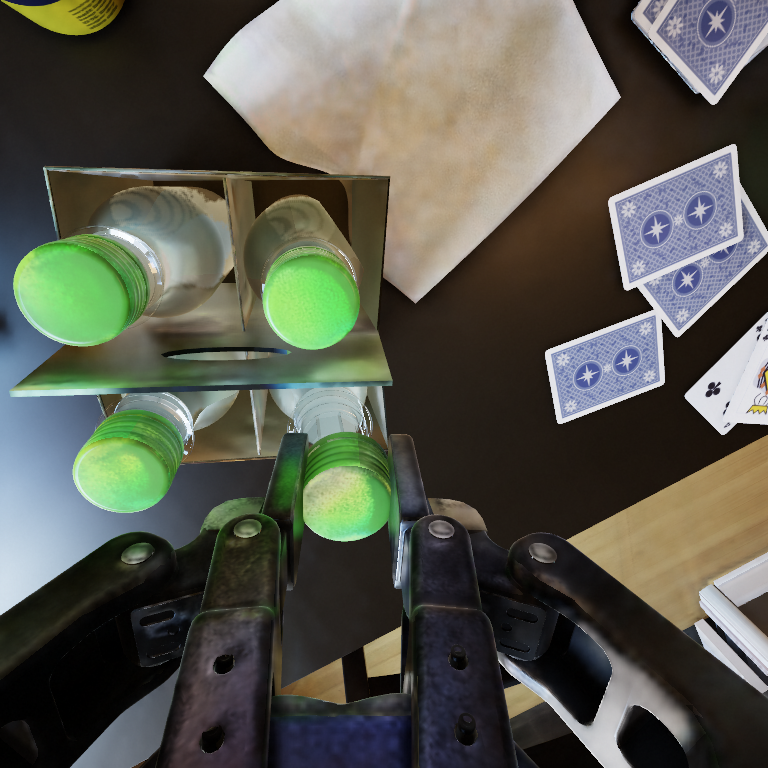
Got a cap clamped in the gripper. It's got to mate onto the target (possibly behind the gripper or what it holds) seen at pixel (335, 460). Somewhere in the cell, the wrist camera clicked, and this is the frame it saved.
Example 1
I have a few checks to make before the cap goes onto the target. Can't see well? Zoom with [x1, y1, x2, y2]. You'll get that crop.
[270, 410, 410, 550]
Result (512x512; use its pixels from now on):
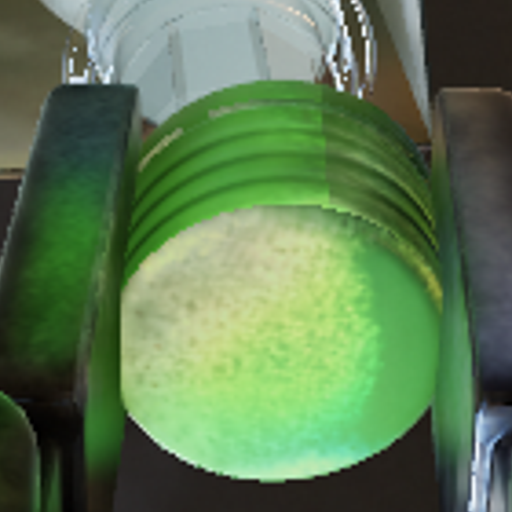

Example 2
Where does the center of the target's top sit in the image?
[239, 186]

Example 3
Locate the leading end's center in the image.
[277, 213]

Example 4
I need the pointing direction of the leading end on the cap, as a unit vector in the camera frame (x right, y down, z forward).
[-0.09, -0.41, 0.91]

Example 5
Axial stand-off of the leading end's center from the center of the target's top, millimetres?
5 mm

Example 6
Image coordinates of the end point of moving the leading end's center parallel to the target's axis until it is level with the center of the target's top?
[271, 181]

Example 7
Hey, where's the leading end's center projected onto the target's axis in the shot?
[244, 218]

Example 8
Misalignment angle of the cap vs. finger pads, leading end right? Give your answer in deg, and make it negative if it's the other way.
-2

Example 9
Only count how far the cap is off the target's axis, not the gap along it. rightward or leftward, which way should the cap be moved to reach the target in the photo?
leftward

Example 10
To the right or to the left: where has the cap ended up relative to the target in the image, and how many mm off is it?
To the right, 3 mm
